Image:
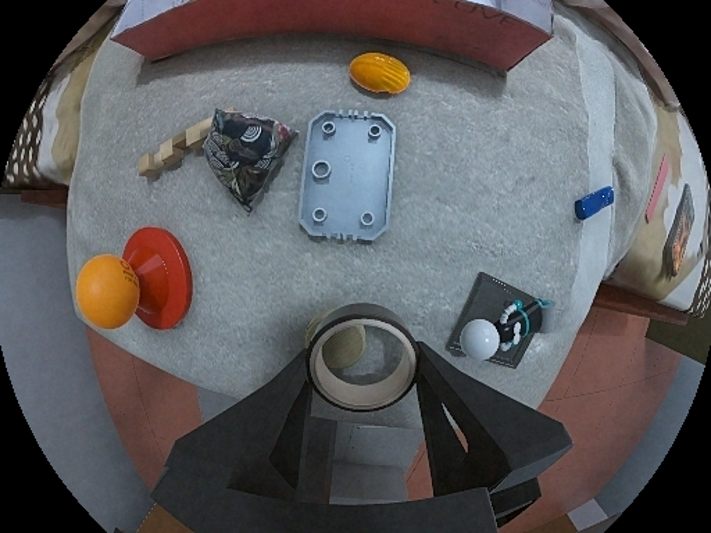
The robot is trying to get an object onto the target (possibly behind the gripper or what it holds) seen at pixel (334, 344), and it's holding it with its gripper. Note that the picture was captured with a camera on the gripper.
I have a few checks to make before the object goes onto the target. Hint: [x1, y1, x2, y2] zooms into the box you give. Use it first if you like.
[280, 240, 470, 430]
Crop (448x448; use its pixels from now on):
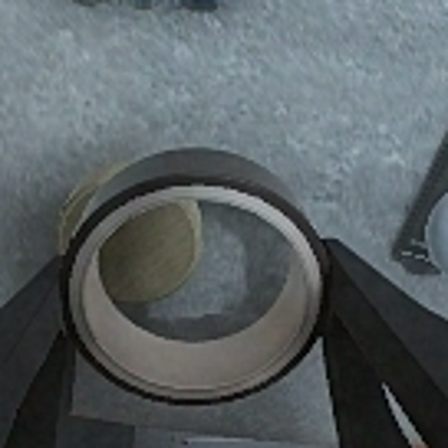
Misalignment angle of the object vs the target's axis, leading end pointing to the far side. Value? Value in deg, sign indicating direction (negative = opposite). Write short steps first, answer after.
If it were straight, the object would be seen about 27° from end-on
It's seen about 26° from end-on
Its back end leans 27 - 26 = 1° to the near side, so its leading end points to the far side
Answer: 1
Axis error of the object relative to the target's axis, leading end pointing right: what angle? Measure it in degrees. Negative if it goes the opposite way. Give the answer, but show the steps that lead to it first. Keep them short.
Leading end at (194, 262)
10 mm back along its center line: (195, 285)
If it were straight, that would be at (195, 285)
The difference has a component of 0.3 px left
At about 5.39 px/mm, that's 0.3 / 5.39 = 0.1 mm
Its back end leans asin(0.1 / 10) = 1° that way, so its leading end points right
Answer: 1
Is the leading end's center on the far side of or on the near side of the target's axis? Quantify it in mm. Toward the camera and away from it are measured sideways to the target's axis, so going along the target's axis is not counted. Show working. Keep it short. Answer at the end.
Leading end at (194, 262), target at (128, 244)
Gap along the axis ≈ 9.5 mm
Pushed straight on, it lands at (193, 242)
Its miss has a component of 7.5 px to the near side
Scale that way ≈ 4.09 px/mm
Offset = 7.5 / 4.09 = 1.8 mm
Answer: 1.8 mm to the near side
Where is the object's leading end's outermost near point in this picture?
(205, 147)
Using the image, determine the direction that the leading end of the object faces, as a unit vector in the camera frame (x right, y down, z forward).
[0.01, -0.11, 0.99]
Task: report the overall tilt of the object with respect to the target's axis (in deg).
1
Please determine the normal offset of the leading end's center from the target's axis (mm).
14.1
